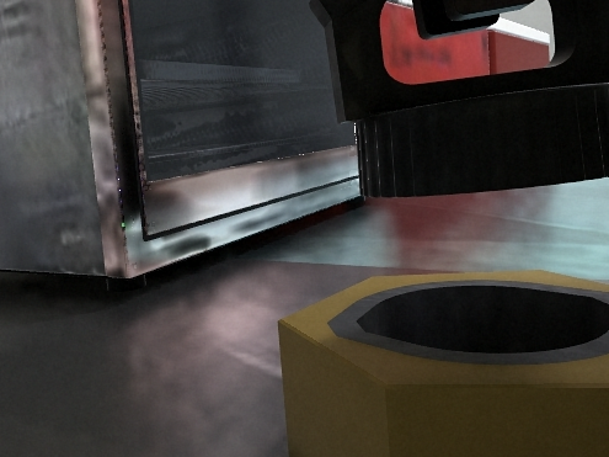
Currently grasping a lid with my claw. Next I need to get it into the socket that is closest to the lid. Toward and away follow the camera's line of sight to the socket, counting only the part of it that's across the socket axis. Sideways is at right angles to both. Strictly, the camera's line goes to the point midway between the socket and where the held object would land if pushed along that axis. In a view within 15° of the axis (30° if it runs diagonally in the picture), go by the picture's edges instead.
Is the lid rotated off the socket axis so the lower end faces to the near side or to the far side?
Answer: near side
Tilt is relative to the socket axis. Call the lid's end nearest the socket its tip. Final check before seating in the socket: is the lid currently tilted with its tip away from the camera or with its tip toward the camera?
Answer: It is tilted with its tip 2° toward the camera.
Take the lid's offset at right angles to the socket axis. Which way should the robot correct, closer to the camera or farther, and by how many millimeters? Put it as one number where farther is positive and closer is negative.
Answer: +20.3 mm
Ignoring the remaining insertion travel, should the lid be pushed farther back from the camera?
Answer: Yes.
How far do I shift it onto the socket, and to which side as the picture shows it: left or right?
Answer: 2.8 mm to the left
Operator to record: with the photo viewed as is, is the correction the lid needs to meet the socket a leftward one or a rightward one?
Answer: Leftward
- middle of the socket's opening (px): [481, 313]
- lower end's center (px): [485, 183]
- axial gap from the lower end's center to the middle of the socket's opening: 43.7 mm
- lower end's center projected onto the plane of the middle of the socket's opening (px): [492, 334]
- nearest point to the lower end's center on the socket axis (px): [474, 176]
